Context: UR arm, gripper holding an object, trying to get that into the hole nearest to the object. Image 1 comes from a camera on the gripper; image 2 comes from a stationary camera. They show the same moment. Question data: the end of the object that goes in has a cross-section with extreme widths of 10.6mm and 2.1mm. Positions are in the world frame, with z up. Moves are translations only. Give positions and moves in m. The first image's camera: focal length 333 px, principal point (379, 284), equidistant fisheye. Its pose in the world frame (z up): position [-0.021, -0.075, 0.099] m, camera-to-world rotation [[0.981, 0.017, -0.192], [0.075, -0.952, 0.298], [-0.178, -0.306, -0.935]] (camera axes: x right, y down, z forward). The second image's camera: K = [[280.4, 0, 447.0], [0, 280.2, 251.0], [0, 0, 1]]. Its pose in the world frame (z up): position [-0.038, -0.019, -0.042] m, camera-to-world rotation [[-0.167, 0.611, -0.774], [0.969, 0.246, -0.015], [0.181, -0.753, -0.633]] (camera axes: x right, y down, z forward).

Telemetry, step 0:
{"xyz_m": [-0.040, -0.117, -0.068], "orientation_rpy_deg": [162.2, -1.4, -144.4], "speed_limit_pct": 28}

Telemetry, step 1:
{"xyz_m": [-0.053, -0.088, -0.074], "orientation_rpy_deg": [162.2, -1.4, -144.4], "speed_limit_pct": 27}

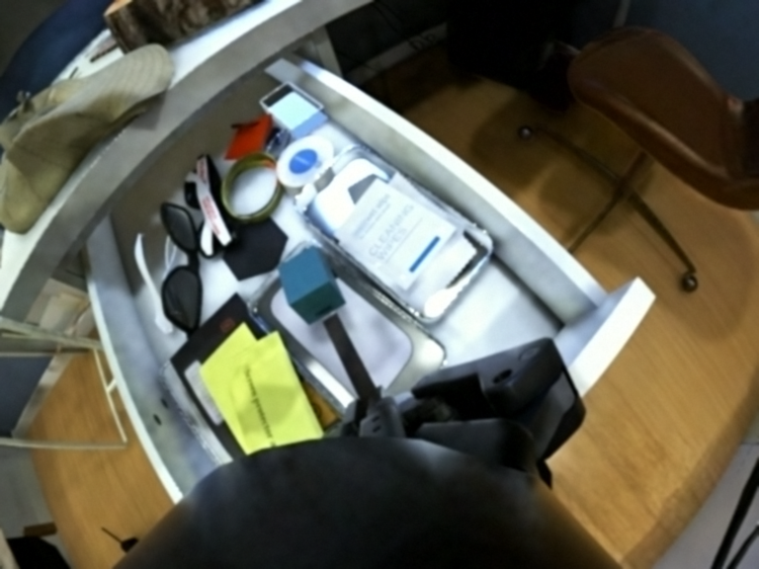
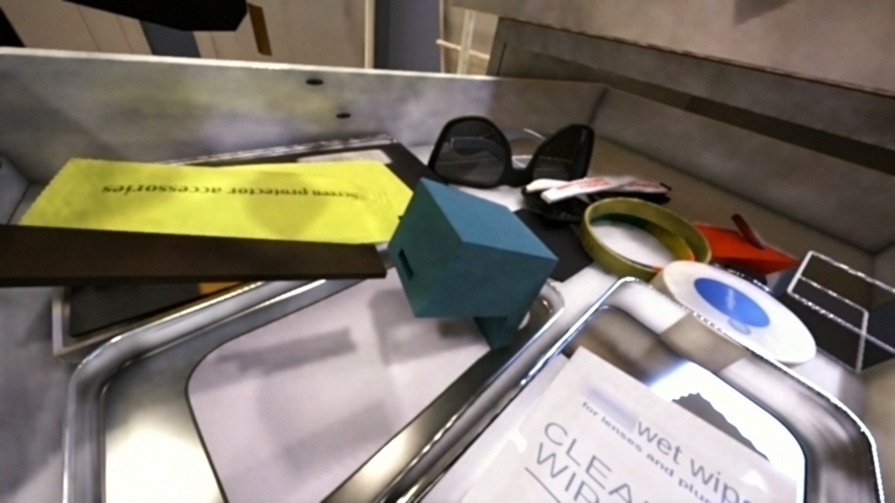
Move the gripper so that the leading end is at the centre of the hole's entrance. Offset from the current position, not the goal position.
[-0.007, 0.005, -0.006]
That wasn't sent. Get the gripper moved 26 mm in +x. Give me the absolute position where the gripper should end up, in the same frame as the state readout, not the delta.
[-0.027, -0.088, -0.074]
